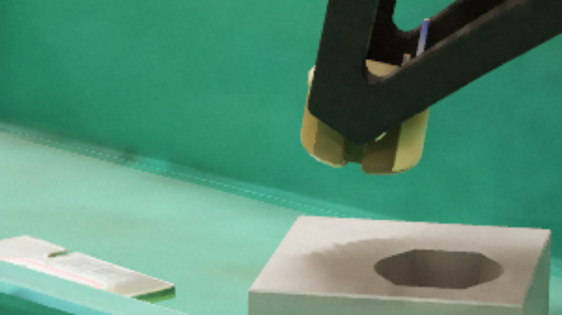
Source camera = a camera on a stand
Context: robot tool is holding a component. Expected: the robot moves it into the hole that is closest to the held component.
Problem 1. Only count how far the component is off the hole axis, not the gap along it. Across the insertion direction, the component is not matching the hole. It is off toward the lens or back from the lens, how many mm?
Back from the lens, 4.1 mm.
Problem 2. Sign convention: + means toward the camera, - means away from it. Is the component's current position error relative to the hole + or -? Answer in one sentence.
The error is -.
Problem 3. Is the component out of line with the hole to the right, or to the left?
left
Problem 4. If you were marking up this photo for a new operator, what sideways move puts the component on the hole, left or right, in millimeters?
Right, 17.9 mm
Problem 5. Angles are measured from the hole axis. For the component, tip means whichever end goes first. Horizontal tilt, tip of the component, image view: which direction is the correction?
Right
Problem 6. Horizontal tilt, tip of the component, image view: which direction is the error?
Left
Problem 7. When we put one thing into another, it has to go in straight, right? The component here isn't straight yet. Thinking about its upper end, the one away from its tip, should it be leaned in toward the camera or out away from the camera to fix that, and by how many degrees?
Out away from the camera, 5 degrees.
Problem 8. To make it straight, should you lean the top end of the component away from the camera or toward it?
away
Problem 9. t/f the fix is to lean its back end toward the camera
false
